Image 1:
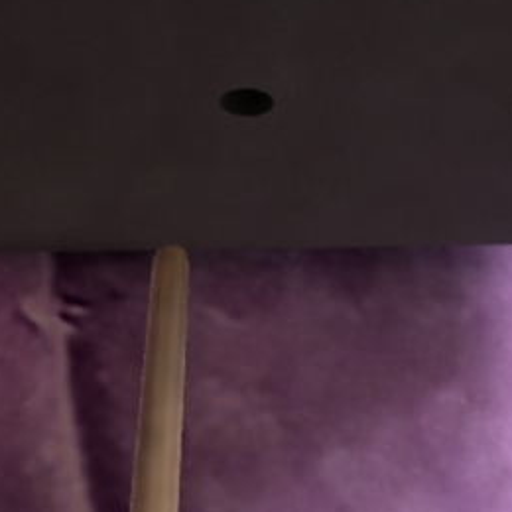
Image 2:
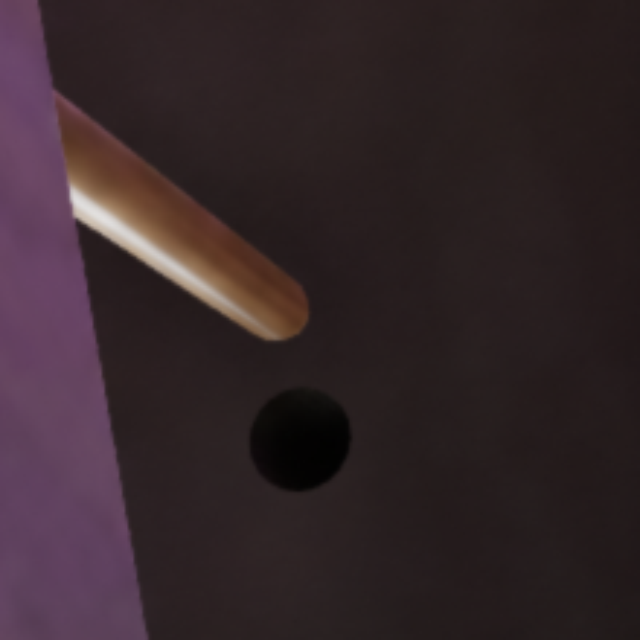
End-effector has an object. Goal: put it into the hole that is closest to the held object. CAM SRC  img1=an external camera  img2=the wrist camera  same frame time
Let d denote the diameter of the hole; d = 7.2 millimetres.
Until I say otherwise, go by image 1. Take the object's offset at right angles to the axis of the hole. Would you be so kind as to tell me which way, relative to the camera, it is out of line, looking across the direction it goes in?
Toward the camera

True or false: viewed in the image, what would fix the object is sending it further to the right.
True

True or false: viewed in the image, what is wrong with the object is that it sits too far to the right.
False

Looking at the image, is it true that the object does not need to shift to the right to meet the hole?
No
